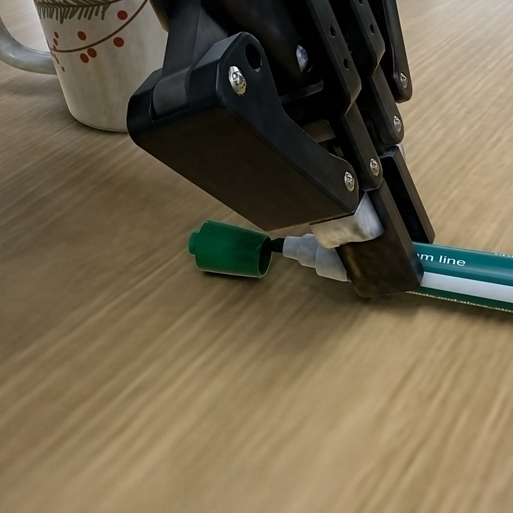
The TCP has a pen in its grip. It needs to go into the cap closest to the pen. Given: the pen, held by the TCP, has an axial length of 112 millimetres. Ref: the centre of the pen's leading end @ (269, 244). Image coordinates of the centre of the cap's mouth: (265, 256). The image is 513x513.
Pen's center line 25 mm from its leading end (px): (337, 256)
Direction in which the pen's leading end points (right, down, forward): [-0.93, -0.16, 0.33]
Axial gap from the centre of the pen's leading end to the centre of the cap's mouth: 0.2 mm
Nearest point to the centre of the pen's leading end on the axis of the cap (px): (265, 256)
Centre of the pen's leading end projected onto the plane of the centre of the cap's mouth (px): (268, 244)
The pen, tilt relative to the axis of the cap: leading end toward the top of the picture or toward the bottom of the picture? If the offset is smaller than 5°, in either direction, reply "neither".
neither
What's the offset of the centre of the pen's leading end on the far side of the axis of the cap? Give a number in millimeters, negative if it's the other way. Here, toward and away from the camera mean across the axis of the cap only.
1.6
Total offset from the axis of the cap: 4.5 mm
